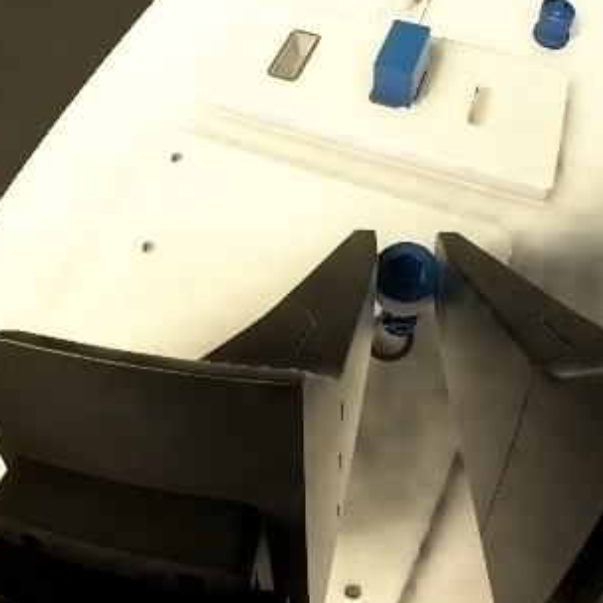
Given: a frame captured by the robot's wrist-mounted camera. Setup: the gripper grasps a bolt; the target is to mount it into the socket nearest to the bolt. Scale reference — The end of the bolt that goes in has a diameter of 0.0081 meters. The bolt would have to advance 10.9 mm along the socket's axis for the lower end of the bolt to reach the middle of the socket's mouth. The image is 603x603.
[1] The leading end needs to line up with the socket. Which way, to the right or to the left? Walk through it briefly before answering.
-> Leading end at [399, 319], socket at [388, 337]
Gap along the axis ≈ 10.9 mm
Pushed straight in, it lands at [397, 332]
Its miss has a component of 7.9 px to the right
Scale that way ≈ 4.09 px/mm
Offset = 7.9 / 4.09 = 1.9 mm
Answer: left
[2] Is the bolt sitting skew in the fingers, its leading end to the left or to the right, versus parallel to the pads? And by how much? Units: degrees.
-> 3 degrees right
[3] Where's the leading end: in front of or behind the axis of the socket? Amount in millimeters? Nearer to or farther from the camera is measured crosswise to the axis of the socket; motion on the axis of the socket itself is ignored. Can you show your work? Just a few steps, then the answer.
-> Leading end at [399, 319], socket at [388, 337]
Gap along the axis ≈ 10.9 mm
Pushed straight in, it lands at [397, 332]
Its miss has a component of 5.7 px away from the viewer
Scale that way ≈ 3.84 px/mm
Offset = 5.7 / 3.84 = 1.5 mm
Answer: 1.5 mm behind
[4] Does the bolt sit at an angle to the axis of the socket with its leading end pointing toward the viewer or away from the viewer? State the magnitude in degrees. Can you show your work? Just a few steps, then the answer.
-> If it were straight, the bolt would be seen about 18° from end-on
It's seen about 19° from end-on
Its tail end leans 19 - 18 = 1° away from the viewer, so its leading end points toward the viewer
Answer: 1 degree toward
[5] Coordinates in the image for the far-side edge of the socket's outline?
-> [390, 320]
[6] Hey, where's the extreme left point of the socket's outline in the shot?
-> [370, 334]
